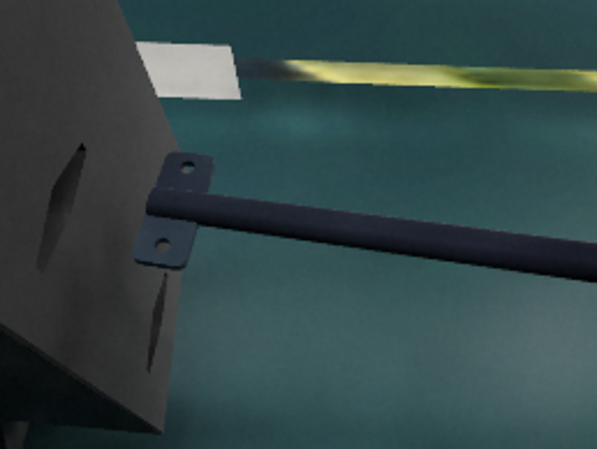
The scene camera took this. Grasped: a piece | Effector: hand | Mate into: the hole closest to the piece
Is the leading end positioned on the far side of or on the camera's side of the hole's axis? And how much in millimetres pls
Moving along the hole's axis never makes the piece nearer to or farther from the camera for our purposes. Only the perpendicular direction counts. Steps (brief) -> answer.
Leading end at (150, 202), hole at (62, 200)
Gap along the axis ≈ 11.4 mm
Pushed straight in, it lands at (74, 203)
Its miss has a component of 12.4 px away from the camera
Scale that way ≈ 3.18 px/mm
Offset = 12.4 / 3.18 = 3.9 mm
Answer: far side, 3.9 mm
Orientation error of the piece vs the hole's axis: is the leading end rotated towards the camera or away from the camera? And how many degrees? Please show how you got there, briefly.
If it were straight, the piece would be seen about 72° from end-on
It's seen about 71° from end-on
Its rear end leans 72 - 71 = 1° towards the camera, so its leading end points away from the camera
Answer: away, 1 degree
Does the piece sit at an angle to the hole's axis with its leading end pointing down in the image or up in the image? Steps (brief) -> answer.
Leading end at (150, 202)
50 mm back along its center line: (564, 258)
If it were straight, that would be at (560, 196)
The difference has a component of 62.1 px down in the image
At about 8.87 px/mm, that's 62.1 / 8.87 = 7.0 mm
Its rear end leans asin(7.0 / 50) = 8° that way, so its leading end points up in the image
Answer: up
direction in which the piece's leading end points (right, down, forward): [-0.95, -0.09, 0.29]
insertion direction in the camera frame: [-0.97, 0.04, 0.26]
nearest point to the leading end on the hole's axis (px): (140, 199)
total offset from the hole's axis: 3.9 mm
